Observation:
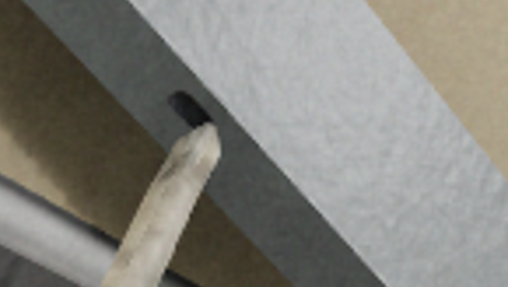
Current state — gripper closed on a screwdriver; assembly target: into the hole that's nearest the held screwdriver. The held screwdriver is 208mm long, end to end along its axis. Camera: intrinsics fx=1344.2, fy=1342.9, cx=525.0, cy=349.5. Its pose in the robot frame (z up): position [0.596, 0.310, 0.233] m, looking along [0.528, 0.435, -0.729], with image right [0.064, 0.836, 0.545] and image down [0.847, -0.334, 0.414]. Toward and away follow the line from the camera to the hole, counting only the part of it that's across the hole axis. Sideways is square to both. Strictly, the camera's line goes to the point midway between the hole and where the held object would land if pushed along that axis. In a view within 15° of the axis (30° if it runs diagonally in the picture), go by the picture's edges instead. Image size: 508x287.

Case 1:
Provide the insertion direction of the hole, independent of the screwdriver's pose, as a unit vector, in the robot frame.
[-0.34, 0.84, -0.42]
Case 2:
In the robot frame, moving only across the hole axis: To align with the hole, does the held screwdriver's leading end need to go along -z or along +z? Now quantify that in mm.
-z, 8.3 mm
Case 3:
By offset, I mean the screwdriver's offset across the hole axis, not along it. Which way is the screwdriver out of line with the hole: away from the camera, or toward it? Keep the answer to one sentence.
It is out of line toward the camera.
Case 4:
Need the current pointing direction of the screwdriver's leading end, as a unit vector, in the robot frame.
[-0.21, 0.63, -0.74]
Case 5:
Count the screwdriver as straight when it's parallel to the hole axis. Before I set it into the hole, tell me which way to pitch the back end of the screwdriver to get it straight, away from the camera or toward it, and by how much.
Away from the camera by 22°
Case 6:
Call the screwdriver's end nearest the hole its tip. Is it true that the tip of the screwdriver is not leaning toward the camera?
Yes
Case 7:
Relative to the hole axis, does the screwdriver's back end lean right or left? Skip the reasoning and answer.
Right
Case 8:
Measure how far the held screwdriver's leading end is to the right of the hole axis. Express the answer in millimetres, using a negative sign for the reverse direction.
3.1
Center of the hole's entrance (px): x=190, y=111
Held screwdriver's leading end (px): x=210, y=125
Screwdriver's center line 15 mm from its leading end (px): x=175, y=197
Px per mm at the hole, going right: 7.7
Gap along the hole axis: 4.6 mm
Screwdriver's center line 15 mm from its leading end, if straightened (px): x=141, y=206
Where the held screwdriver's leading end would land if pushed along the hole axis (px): x=230, y=102
